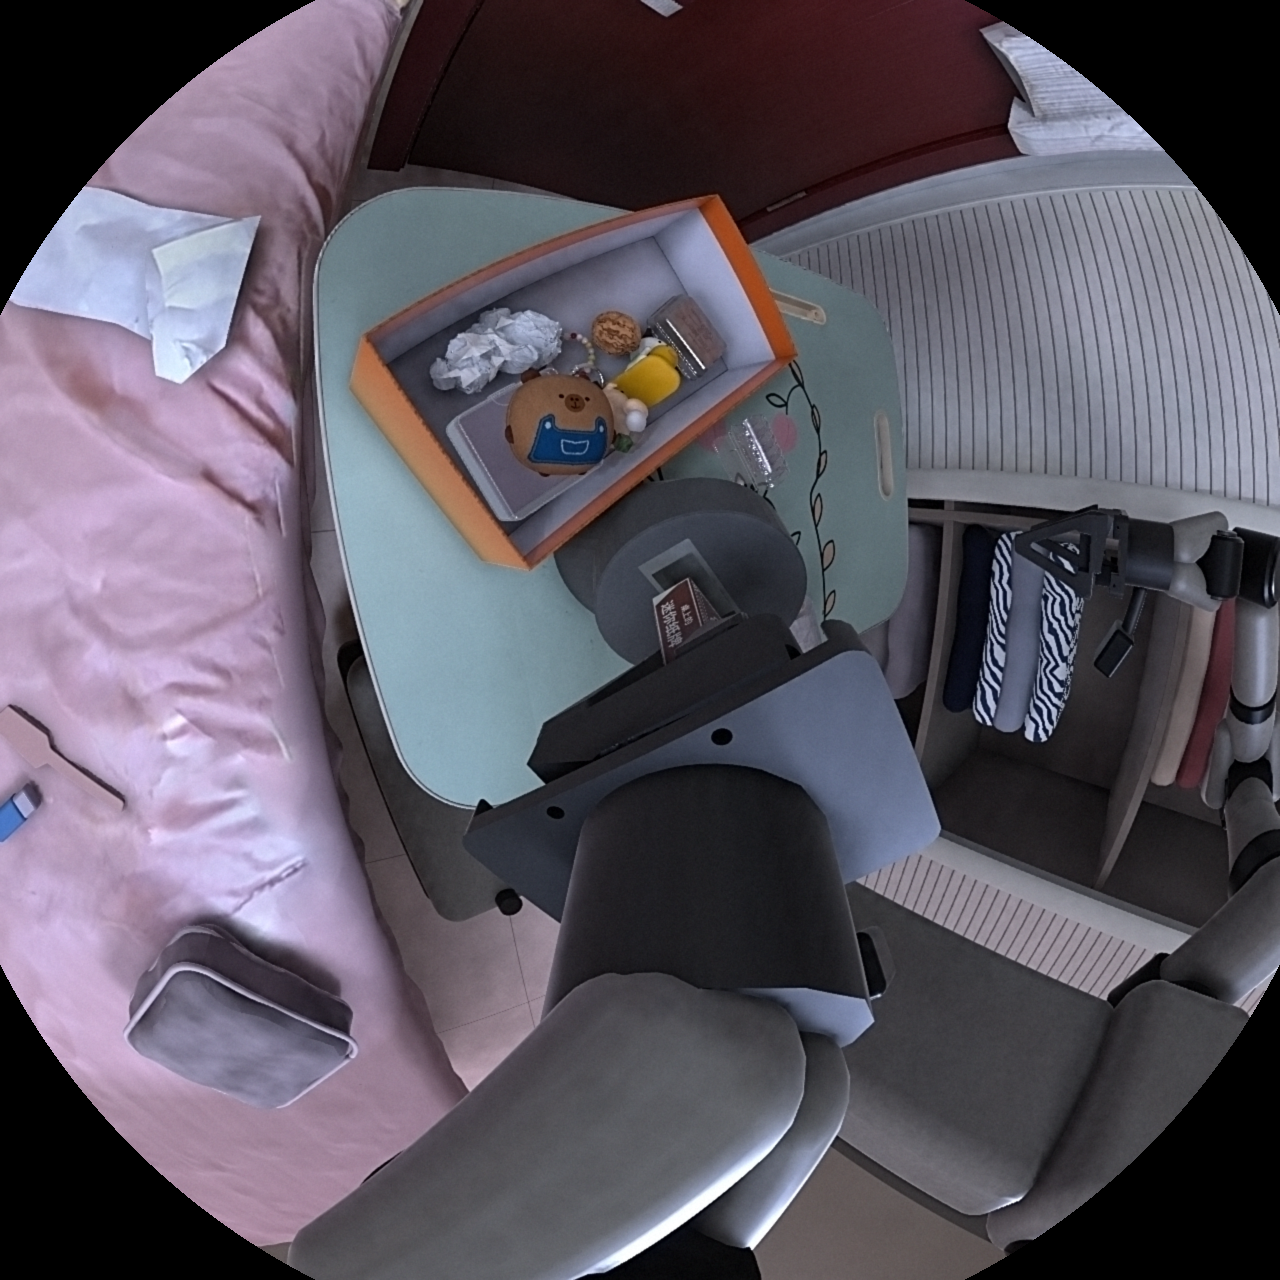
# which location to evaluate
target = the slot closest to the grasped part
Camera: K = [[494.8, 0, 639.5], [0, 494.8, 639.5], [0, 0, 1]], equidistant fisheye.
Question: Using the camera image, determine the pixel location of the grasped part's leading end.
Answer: x=705, y=629
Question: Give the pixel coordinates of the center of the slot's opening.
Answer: x=704, y=605
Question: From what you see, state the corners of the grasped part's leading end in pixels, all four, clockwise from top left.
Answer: x=651, y=598, x=689, y=576, x=751, y=657, x=717, y=674
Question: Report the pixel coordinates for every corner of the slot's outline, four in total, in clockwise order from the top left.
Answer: x=651, y=574, x=691, y=551, x=749, y=631, x=713, y=649
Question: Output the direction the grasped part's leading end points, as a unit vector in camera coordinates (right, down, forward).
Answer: [-0.10, -0.68, 0.72]
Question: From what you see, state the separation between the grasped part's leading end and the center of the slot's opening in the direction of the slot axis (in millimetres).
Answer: 22.9
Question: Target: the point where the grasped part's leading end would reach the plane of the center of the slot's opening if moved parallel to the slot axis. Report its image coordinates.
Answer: x=696, y=597
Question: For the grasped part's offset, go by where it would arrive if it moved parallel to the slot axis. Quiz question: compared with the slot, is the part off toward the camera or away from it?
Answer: Toward it
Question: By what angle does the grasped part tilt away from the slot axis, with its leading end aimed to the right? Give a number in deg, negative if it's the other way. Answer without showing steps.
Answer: -0.7
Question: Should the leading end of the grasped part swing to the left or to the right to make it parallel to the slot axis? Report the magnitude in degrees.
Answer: 0.7° right
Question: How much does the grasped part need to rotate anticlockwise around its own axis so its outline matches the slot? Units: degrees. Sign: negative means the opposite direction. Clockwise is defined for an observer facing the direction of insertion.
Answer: -0.7
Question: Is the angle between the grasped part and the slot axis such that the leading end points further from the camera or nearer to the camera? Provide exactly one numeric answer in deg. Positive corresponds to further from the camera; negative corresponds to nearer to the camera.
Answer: 1.9
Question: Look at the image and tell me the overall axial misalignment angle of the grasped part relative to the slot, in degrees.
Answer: 2.1
